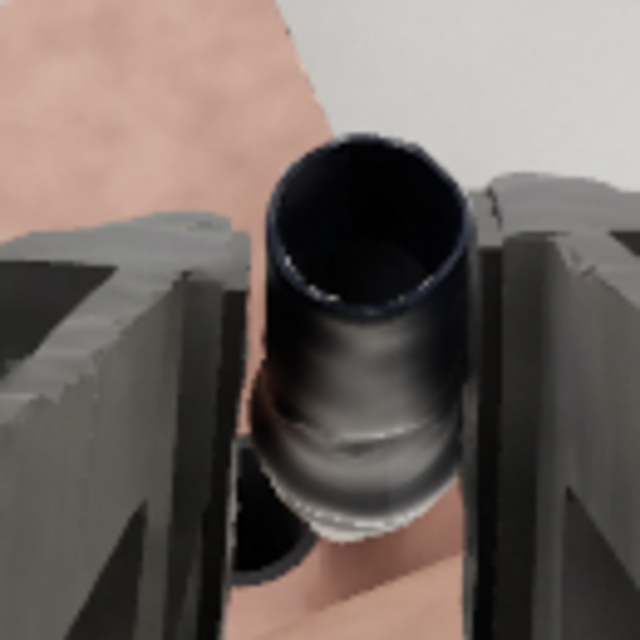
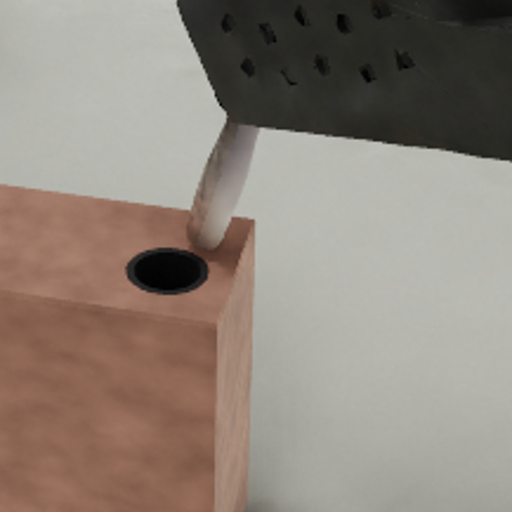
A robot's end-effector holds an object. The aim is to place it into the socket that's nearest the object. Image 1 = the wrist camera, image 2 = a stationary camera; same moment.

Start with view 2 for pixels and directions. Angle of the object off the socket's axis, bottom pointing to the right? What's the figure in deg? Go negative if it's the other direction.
-13.6
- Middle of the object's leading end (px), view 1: (343, 510)
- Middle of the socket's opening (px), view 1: (243, 510)
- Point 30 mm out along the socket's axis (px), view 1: (133, 176)
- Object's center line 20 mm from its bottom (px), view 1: (347, 386)
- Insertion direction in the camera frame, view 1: [0.08, 0.57, 0.82]
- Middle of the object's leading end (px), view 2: (201, 243)
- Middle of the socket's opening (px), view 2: (167, 270)
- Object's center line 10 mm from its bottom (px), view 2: (228, 155)
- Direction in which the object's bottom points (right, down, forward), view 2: [-0.19, 0.84, 0.50]
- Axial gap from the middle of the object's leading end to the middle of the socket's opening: 0.8 mm
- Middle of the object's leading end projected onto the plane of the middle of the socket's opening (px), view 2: (201, 249)
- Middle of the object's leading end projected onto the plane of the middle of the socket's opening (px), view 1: (345, 517)
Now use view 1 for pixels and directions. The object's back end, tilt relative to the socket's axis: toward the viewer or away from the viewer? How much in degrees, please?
13.0° toward
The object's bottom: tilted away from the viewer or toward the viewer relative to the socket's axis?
Away
